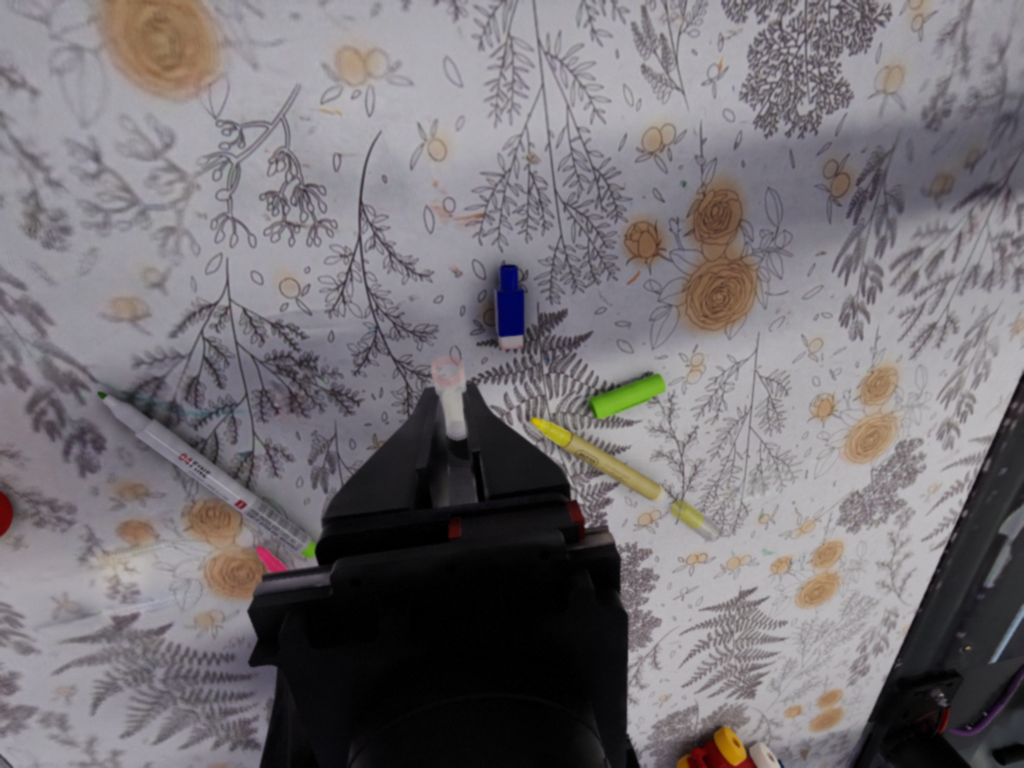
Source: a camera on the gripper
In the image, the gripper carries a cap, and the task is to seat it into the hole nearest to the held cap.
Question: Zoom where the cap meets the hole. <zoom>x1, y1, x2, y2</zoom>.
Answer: <zoom>370, 340, 520, 490</zoom>
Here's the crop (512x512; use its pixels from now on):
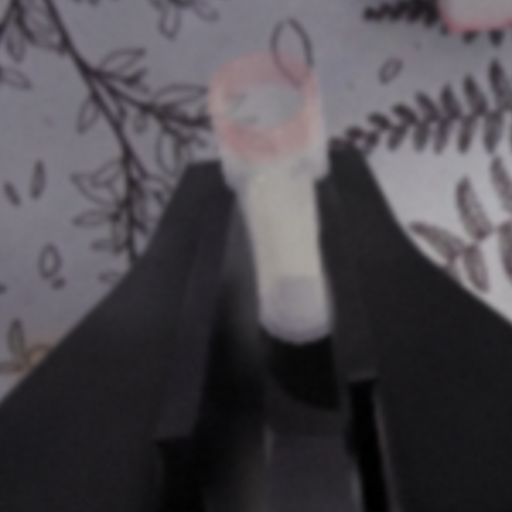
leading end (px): (302, 304)
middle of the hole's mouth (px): (333, 354)
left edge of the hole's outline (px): (265, 342)
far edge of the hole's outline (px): (342, 301)
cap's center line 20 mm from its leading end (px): (284, 209)
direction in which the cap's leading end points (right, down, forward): [0.01, 0.61, 0.79]
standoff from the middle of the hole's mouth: 1 mm
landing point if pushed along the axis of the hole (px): (300, 312)
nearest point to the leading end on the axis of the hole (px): (334, 347)
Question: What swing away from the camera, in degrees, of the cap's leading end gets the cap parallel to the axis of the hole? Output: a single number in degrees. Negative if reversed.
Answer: -7
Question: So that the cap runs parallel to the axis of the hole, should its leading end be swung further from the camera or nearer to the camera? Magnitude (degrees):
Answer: 7° nearer
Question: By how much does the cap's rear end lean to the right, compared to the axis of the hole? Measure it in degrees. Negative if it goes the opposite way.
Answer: -11
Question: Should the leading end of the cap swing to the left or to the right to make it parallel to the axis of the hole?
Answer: left
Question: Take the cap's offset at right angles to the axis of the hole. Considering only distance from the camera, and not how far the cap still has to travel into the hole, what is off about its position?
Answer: It is too far from the camera
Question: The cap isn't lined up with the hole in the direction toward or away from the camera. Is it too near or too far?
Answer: Too far
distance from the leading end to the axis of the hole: 7 mm
